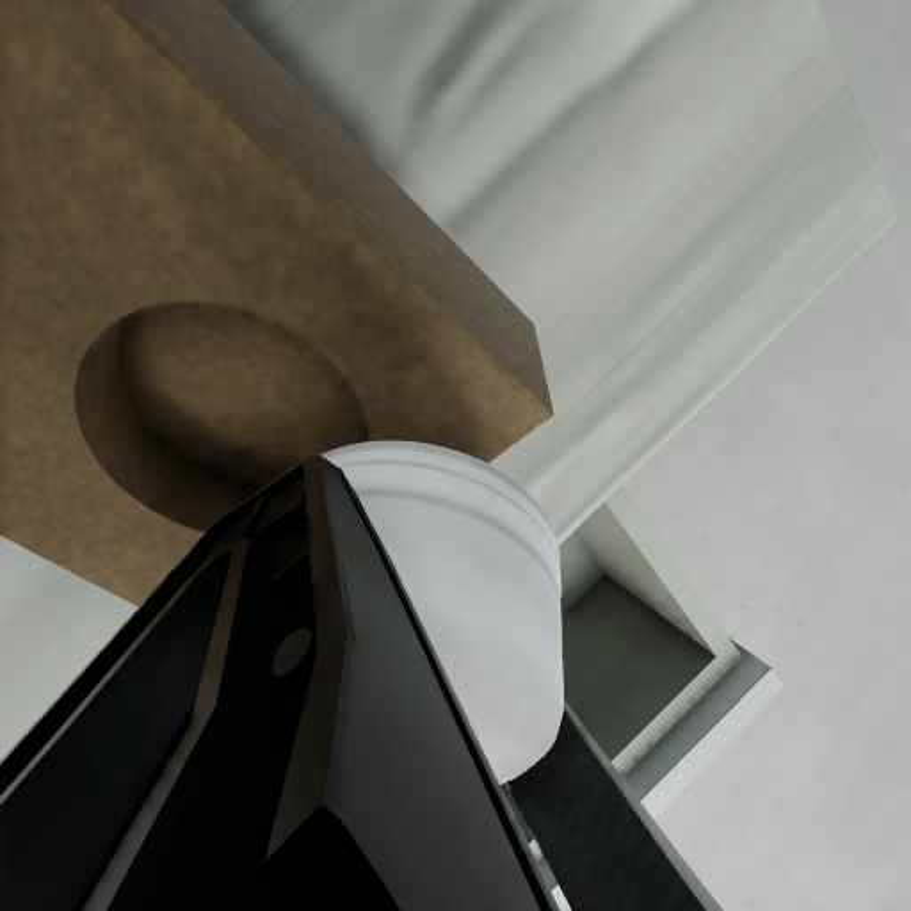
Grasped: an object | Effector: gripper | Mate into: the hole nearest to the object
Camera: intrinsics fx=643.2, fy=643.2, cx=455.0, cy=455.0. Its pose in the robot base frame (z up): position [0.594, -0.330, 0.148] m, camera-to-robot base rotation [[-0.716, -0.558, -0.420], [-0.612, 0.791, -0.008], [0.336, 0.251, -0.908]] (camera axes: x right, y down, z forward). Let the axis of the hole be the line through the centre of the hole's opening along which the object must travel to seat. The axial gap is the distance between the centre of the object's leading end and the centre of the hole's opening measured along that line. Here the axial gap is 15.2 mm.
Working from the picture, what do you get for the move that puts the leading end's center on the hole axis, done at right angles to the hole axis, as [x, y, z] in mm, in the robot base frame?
[20.8, 11.6, -6.4]
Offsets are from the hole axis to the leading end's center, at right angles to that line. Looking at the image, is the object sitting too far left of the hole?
No
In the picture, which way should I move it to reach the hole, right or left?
left
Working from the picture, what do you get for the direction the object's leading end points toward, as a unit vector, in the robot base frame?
[-0.03, -0.59, -0.81]
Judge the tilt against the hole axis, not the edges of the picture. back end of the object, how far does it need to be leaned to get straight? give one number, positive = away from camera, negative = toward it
-6°
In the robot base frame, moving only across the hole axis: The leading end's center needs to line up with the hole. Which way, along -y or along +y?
+y
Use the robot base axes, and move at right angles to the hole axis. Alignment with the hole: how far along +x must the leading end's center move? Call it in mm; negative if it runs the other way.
20.8
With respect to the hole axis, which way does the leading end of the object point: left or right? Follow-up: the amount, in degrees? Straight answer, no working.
right, 5°
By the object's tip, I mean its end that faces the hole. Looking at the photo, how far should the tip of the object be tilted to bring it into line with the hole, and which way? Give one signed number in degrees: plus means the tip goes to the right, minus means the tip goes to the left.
-5°
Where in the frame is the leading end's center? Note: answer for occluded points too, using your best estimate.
(412,551)
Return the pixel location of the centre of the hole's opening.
(225,435)
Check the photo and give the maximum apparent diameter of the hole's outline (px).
304 px
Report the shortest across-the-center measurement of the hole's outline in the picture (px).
223 px
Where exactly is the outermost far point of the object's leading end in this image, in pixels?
(378,627)
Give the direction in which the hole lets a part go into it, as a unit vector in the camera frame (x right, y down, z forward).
[0.00, -0.60, 0.80]
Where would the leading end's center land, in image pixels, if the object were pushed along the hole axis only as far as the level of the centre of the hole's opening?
(419,467)
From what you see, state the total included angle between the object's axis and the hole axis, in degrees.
7°
